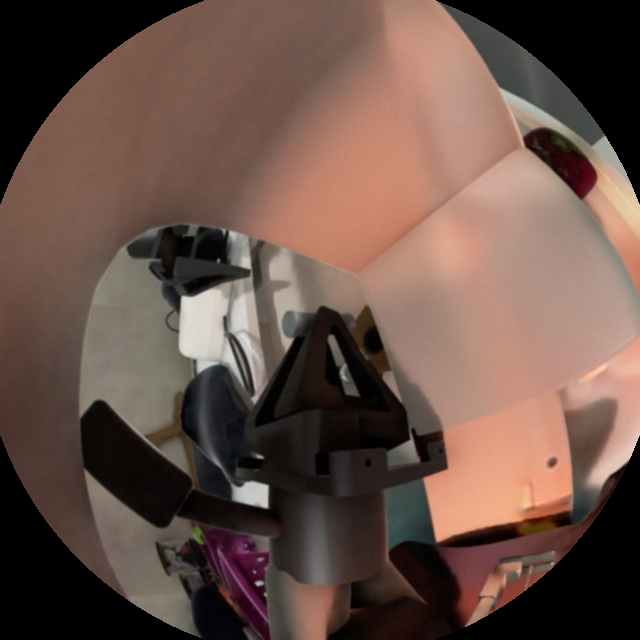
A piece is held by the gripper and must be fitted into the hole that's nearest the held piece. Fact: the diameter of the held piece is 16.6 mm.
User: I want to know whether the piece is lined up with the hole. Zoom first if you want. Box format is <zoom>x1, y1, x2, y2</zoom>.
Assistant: <zoom>260, 250, 420, 410</zoom>
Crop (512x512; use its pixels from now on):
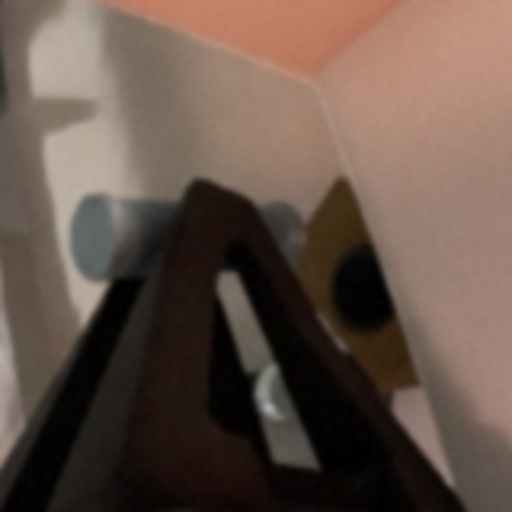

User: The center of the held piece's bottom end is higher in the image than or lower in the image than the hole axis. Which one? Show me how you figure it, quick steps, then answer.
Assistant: Leading end at [279, 237], hole at [364, 289]
Gap along the axis ≈ 31.0 mm
Pushed straight in, it lands at [361, 247]
Its miss has a component of 41.6 px up in the image
Scale that way ≈ 3.93 px/mm
Offset = 41.6 / 3.93 = 10.6 mm
Final answer: Higher

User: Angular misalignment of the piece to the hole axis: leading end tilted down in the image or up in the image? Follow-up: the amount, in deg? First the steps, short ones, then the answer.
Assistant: Leading end at [279, 237]
50 mm back along its center line: [92, 237]
If it were straight, that would be at [92, 214]
The difference has a component of 22.6 px down in the image
At about 5.48 px/mm, that's 22.6 / 5.48 = 4.1 mm
Its back end leans asin(4.1 / 50) = 5° that way, so its leading end points up in the image
Final answer: Up, 5°

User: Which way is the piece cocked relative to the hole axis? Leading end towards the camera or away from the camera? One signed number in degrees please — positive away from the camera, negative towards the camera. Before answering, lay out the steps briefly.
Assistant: If it were straight, the piece would be seen about 43° from end-on
It's seen about 43° from end-on
Its back end leans 43 - 43 = 0°
Final answer: 0
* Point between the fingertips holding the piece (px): [194, 212]
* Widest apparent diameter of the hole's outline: 75 px
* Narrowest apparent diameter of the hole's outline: 60 px
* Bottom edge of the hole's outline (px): [360, 327]
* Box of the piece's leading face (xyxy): [253, 200, 307, 274]
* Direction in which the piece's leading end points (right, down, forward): [0.76, 0.01, 0.65]
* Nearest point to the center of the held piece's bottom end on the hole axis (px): [281, 285]
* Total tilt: 5°
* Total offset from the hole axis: 10.8 mm
